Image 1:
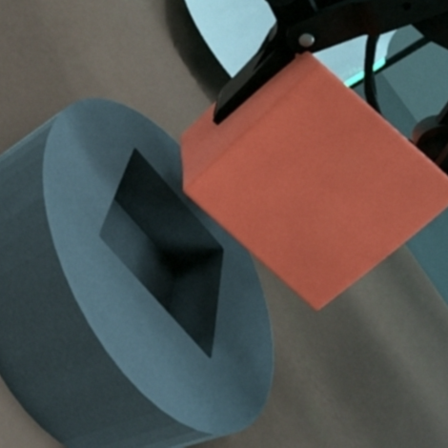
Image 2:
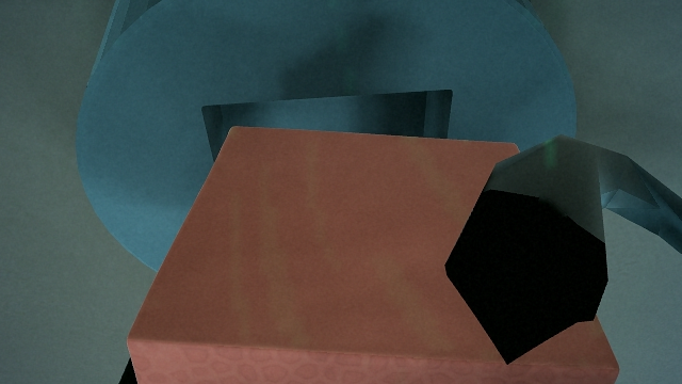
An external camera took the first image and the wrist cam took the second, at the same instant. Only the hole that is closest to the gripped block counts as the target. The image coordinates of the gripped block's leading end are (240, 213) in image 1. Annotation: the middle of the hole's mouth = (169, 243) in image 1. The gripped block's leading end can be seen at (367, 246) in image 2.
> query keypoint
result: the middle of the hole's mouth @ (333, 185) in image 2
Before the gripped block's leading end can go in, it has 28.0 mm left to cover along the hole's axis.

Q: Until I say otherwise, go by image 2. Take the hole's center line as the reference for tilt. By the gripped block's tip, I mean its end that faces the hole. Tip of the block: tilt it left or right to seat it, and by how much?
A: Left by 7°
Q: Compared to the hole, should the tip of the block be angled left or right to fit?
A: Left.
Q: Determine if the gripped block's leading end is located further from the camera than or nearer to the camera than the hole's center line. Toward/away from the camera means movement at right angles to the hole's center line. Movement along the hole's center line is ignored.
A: nearer
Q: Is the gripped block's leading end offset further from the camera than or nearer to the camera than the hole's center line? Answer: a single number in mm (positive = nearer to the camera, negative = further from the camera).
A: 7.2
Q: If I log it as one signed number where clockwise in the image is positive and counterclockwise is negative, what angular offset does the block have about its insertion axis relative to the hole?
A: 3°
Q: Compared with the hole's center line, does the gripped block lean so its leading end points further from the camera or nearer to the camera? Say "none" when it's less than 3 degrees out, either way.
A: further
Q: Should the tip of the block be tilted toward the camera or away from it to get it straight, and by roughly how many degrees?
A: Toward the camera, 15°
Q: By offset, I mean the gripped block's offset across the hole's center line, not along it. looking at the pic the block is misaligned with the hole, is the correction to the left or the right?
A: to the left
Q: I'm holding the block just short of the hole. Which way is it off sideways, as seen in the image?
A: Right.
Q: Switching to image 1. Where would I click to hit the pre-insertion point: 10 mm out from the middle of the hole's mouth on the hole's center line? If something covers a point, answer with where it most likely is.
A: (189, 233)
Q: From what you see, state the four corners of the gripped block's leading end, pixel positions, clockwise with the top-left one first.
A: (179, 135), (285, 230), (317, 312), (181, 191)
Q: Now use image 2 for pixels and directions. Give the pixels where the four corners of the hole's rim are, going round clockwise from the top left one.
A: (199, 106), (457, 87), (432, 243), (238, 259)
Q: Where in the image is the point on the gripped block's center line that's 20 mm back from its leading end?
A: (365, 306)
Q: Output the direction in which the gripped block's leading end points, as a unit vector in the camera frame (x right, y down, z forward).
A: [0.06, -0.54, 0.84]
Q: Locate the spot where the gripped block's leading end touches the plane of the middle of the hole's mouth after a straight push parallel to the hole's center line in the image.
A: (355, 163)
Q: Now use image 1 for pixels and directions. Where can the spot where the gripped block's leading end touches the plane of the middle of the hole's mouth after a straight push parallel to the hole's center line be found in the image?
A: (181, 242)
